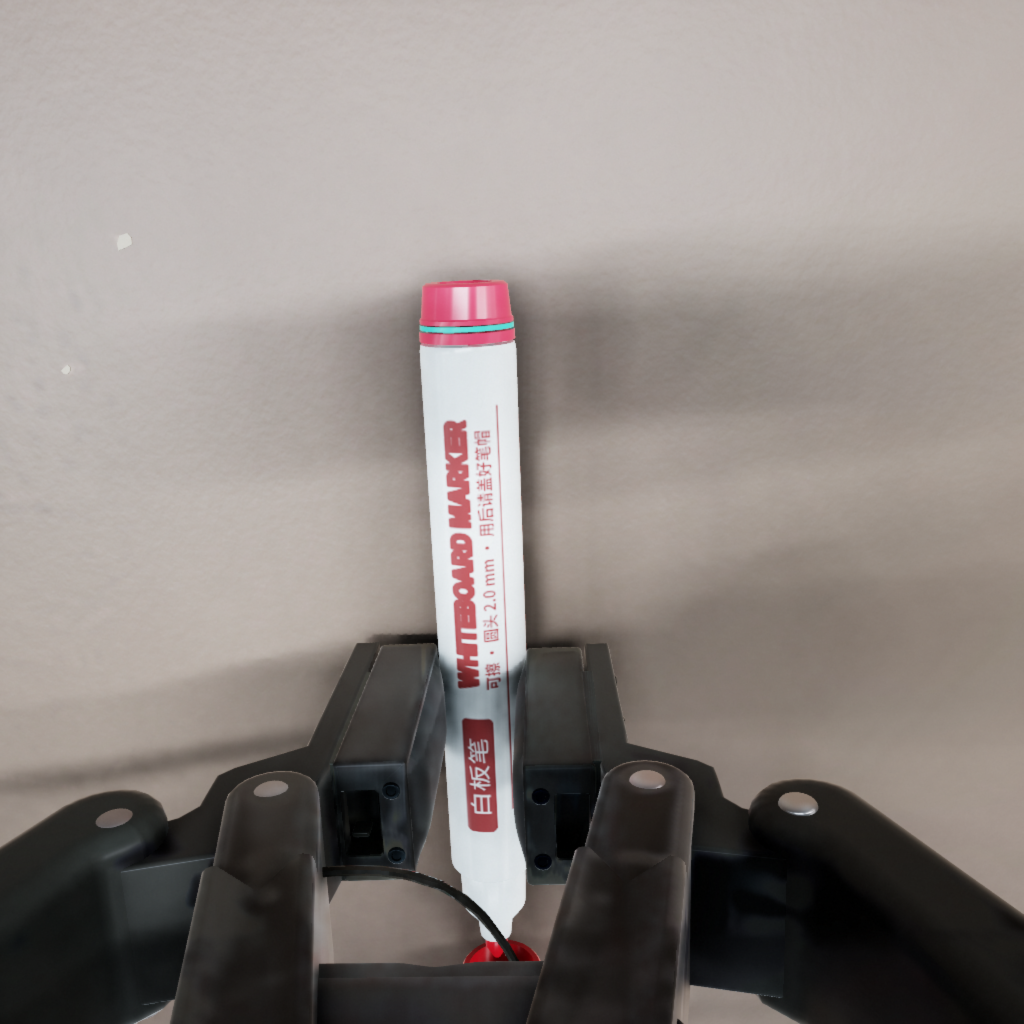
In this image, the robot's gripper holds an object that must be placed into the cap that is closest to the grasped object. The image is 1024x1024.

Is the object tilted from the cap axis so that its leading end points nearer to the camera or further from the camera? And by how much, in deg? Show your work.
If it were straight, the object would be seen about 50° from end-on
It's seen about 48° from end-on
Its tail end leans 50 - 48 = 2° nearer to the camera, so its leading end points further from the camera
Answer: further, 2 degrees
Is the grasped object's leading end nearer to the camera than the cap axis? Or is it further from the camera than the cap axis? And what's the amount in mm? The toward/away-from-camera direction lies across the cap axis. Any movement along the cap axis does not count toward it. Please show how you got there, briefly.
Leading end at (497, 954), cap at (501, 966)
Gap along the axis ≈ 1.4 mm
Pushed straight in, it lands at (497, 960)
Its miss has a component of 6.2 px further from the camera
Scale that way ≈ 3.44 px/mm
Offset = 6.2 / 3.44 = 1.8 mm
Answer: further, 1.8 mm
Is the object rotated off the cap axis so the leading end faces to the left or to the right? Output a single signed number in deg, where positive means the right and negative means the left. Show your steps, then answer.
Leading end at (497, 954)
50 mm back along its center line: (487, 743)
If it were straight, that would be at (489, 740)
The difference has a component of 2.3 px to the left
At about 5.1 px/mm, that's 2.3 / 5.1 = 0.5 mm
Its tail end leans asin(0.5 / 50) = 1° that way, so its leading end points to the right
Answer: 1
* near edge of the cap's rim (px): (502, 990)
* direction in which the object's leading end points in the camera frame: [0.04, 0.96, 0.28]
